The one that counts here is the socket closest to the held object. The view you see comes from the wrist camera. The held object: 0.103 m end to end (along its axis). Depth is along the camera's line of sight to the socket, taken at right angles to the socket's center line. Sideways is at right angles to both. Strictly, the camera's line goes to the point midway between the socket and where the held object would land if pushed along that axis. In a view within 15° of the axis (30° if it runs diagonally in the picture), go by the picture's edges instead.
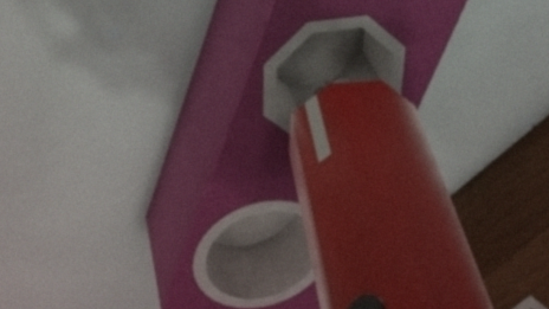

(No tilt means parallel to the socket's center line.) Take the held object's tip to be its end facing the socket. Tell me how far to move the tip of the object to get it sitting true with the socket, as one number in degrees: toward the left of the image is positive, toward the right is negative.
8°

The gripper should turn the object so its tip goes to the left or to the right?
So the tip goes to the left.

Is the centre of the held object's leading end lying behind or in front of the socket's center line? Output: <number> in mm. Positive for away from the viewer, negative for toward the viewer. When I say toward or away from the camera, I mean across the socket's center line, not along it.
+3.0

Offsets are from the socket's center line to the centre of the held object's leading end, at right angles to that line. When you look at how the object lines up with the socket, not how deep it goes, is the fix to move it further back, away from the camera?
No

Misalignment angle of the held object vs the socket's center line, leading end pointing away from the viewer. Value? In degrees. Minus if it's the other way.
-2

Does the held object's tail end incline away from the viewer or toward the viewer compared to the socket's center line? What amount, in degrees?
2° away

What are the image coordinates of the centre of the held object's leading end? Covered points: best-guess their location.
(340, 92)

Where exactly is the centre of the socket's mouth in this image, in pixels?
(334, 81)

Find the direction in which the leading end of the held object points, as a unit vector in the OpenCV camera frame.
[-0.10, -0.55, 0.83]

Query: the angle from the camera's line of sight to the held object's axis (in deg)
43

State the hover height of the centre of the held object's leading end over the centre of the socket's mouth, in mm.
2.0

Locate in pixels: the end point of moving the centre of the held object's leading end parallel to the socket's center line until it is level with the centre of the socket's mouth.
(338, 88)

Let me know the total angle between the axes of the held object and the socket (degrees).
8
